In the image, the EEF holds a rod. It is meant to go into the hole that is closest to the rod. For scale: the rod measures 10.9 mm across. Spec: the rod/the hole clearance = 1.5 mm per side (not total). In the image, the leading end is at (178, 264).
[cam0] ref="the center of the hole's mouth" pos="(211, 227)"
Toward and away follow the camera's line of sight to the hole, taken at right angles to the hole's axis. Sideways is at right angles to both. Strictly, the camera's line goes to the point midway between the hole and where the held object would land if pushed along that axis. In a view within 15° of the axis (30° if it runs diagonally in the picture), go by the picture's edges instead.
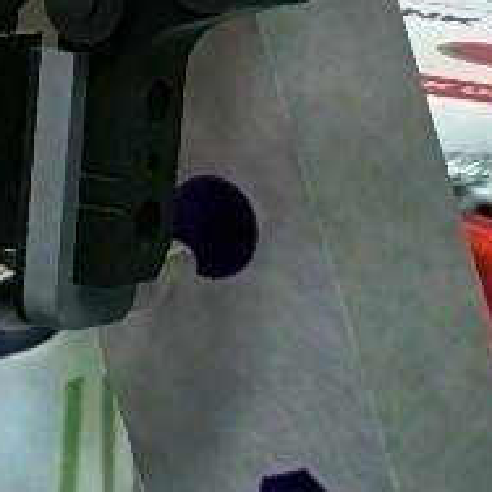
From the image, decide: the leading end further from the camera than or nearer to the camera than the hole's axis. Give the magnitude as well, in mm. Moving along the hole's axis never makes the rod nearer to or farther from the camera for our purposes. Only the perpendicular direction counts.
Further, 2.3 mm
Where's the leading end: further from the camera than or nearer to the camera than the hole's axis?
Further
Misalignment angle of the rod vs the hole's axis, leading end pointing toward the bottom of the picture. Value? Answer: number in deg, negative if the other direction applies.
7
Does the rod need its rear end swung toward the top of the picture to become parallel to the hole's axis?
No
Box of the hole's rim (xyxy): [168, 179, 254, 275]
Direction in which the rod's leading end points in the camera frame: [0.51, -0.07, 0.86]
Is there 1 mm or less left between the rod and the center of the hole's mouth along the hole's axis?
No
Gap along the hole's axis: 8.4 mm
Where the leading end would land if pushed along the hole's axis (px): (207, 251)
